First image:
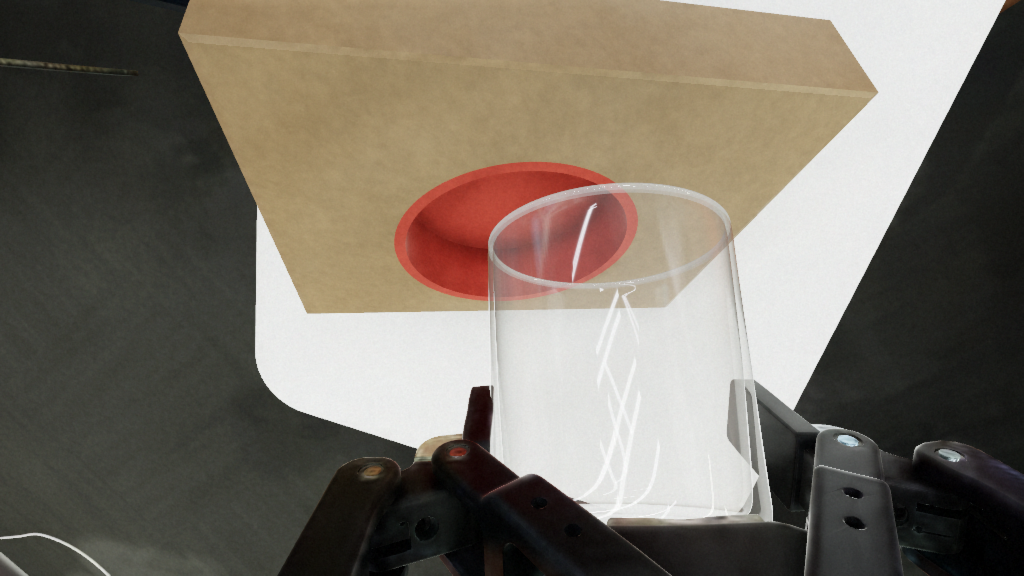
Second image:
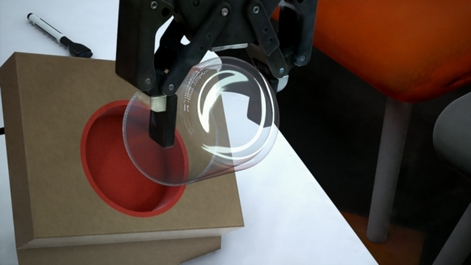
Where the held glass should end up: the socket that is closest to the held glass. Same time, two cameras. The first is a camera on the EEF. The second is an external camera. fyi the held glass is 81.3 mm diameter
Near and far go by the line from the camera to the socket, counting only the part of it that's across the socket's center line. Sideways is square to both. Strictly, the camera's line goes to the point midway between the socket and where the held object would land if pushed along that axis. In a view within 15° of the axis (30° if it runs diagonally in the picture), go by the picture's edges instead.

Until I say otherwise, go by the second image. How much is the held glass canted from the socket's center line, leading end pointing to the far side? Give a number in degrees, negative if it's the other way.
+8
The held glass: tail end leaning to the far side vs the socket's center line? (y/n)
No
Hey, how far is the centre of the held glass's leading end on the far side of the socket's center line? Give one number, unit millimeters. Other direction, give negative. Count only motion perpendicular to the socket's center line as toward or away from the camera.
+31.7
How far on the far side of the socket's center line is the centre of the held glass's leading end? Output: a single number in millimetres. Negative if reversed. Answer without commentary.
+31.7
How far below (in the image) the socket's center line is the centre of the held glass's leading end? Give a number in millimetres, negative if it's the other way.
-2.4
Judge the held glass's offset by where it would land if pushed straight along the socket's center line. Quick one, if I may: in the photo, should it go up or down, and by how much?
Down, 2.4 mm
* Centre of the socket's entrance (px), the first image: [517, 246]
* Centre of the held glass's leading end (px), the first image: [604, 244]
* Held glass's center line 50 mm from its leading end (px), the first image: [615, 388]
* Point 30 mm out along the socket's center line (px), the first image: [526, 318]
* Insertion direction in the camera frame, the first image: [-0.10, -0.88, 0.47]
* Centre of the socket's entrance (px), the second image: [136, 157]
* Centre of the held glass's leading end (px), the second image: [171, 132]
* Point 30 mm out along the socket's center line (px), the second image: [157, 145]
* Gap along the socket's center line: 9.9 mm
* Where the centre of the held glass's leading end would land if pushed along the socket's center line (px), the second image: [164, 136]
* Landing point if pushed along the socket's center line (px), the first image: [599, 221]
